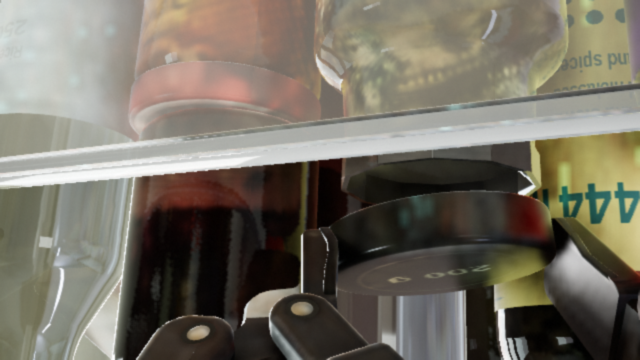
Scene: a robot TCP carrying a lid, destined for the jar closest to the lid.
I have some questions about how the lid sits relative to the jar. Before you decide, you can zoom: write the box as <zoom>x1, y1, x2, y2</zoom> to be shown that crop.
<zoom>250, 0, 610, 360</zoom>
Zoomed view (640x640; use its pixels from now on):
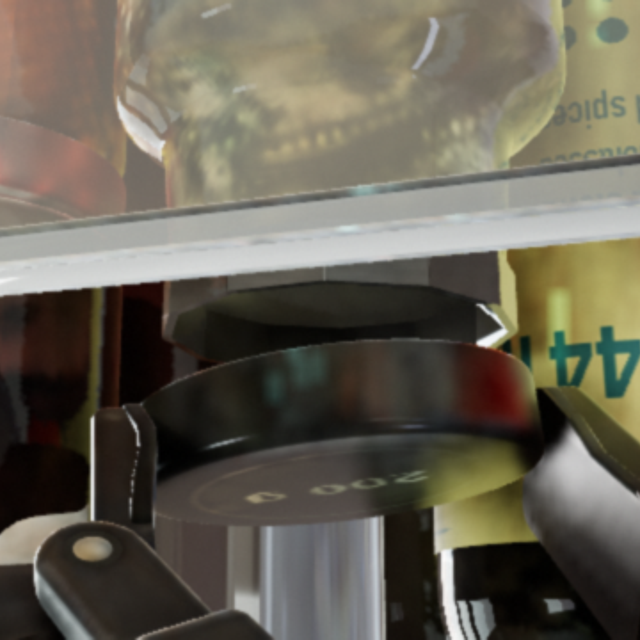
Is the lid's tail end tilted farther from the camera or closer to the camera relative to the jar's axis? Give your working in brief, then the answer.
If it were straight, the lid would be seen about 78° from end-on
It's seen about 74° from end-on
Its tail end leans 78 - 74 = 4° closer to the camera, so its leading end points farther from the camera
Answer: closer
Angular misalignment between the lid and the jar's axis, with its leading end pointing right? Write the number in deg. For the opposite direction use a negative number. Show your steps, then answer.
Leading end at (325, 407)
10 mm back along its center line: (334, 473)
If it were straight, that would be at (325, 474)
The difference has a component of 9.5 px right
At about 6.98 px/mm, that's 9.5 / 6.98 = 1.4 mm
Its tail end leans asin(1.4 / 10) = 8° that way, so its leading end points left
Answer: -8
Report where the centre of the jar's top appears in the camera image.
(333, 336)
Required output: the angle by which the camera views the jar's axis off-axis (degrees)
74
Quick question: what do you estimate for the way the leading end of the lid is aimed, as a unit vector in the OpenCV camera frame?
[-0.07, -0.93, 0.36]
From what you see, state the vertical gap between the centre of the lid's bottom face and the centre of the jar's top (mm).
10.9
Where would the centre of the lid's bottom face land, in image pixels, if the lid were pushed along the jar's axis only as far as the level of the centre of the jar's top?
(325, 337)
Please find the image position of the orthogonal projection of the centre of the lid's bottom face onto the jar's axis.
(333, 407)
